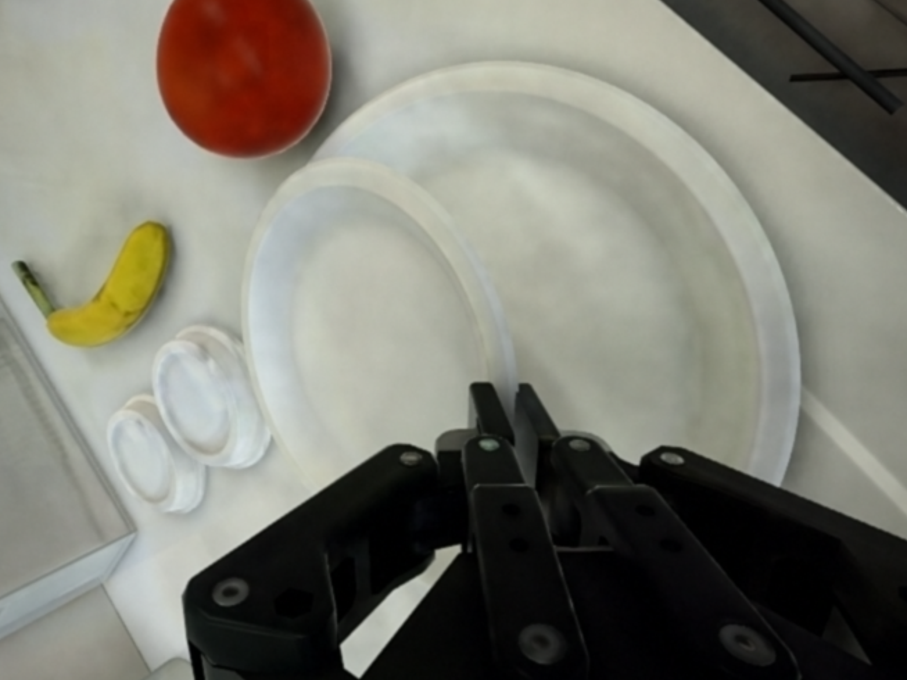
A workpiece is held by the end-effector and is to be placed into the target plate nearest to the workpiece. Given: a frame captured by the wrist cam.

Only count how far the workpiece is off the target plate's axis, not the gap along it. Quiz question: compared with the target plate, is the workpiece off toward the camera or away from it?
Away from it
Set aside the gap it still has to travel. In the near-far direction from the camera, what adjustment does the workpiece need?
Move it nearer the camera.
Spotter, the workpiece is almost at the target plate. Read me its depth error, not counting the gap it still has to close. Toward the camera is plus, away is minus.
-22.4 mm
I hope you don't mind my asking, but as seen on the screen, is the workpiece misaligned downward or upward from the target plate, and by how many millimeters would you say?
Upward, 18.7 mm
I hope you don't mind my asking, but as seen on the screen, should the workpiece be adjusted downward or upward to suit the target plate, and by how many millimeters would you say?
Downward, 18.7 mm
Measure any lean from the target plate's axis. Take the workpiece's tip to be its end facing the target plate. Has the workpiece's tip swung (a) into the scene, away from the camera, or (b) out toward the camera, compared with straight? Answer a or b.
b
